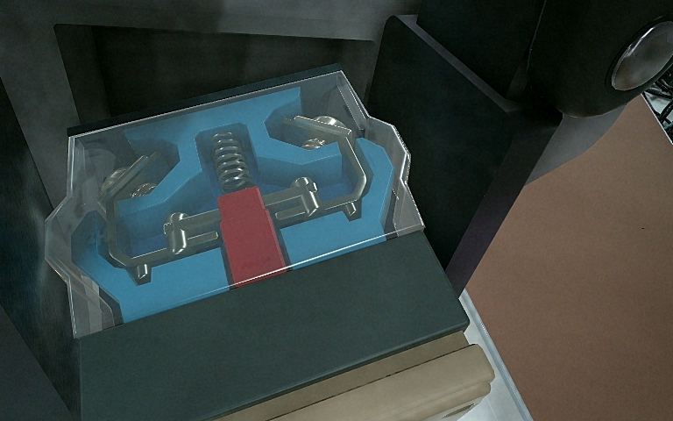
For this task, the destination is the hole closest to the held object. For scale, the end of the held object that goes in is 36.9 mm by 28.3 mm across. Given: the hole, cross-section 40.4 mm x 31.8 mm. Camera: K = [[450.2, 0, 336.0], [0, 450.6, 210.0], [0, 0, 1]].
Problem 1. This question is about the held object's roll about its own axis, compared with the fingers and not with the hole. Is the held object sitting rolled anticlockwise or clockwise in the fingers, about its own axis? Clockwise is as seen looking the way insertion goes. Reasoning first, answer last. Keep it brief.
Across its leading end, its midline runs from (119, 192) to (337, 134)
Square in the fingers, that would run from (110, 175) to (335, 150)
So it's rolled about 13° anticlockwise
Answer: anticlockwise
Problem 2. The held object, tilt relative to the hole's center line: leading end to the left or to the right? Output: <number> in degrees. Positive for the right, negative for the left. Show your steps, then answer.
Leading end at (232, 162)
30 mm back along its center line: (289, 361)
If it were straight, that would be at (251, 351)
The difference has a component of 38.0 px to the right
At about 9.71 px/mm, that's 38.0 / 9.71 = 3.9 mm
Its rear end leans asin(3.9 / 30) = 7° that way, so its leading end points to the left
Answer: -7
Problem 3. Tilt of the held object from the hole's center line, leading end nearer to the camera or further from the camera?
nearer
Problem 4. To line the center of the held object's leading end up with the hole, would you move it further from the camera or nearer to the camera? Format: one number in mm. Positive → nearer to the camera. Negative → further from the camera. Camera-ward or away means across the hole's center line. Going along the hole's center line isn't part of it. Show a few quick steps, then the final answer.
Leading end at (232, 162), hole at (230, 134)
Gap along the axis ≈ 6.1 mm
Pushed straight in, it lands at (230, 137)
Its miss has a component of 2.8 px further from the camera
Scale that way ≈ 5.39 px/mm
Offset = 2.8 / 5.39 = 0.5 mm
Answer: 0.5
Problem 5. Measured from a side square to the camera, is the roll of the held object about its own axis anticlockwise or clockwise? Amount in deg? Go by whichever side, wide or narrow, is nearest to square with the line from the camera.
2° anticlockwise
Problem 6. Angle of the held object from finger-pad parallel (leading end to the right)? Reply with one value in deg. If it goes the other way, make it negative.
2
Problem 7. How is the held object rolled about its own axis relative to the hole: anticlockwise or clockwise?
anticlockwise
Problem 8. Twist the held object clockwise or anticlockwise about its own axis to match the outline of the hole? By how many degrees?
13° clockwise
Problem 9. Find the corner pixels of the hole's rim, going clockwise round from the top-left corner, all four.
(52, 23), (376, 40), (340, 204), (106, 214)
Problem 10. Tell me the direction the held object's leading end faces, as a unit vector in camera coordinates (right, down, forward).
[-0.33, -0.79, 0.52]
